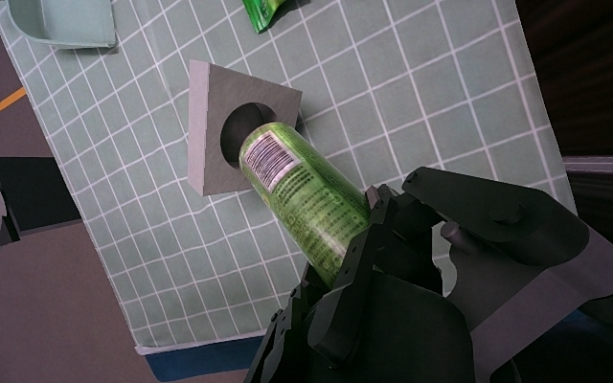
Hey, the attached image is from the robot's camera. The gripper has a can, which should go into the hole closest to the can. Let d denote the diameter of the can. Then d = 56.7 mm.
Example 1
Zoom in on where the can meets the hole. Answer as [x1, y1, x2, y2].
[190, 60, 430, 300]
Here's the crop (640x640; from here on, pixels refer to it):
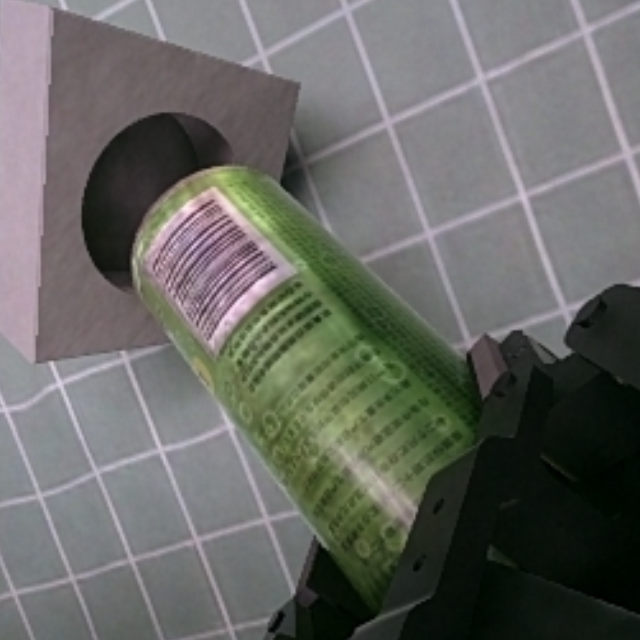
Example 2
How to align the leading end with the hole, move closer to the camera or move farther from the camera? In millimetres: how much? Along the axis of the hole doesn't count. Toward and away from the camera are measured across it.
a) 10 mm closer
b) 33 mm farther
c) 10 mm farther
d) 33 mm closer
a
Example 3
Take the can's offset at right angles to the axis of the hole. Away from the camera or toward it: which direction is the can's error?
Away from the camera.
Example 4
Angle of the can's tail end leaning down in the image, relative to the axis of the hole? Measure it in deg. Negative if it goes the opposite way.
16
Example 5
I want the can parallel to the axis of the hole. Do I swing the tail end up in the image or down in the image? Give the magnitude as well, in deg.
up, 16°
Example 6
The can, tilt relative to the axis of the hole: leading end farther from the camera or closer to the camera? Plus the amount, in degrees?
closer, 4°
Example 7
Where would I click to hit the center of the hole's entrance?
(171, 211)
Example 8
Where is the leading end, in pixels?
(206, 238)
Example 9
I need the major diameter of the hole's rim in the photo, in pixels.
189 px
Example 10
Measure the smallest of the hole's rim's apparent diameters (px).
158 px
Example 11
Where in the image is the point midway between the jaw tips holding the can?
(427, 454)
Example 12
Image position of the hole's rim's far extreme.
(232, 243)
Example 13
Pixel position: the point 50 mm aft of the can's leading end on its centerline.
(296, 338)
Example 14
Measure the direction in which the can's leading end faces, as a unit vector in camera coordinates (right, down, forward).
[-0.60, -0.66, 0.45]
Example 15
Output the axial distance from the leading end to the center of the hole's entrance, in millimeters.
8 mm
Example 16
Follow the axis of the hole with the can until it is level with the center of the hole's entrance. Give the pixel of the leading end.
(191, 230)
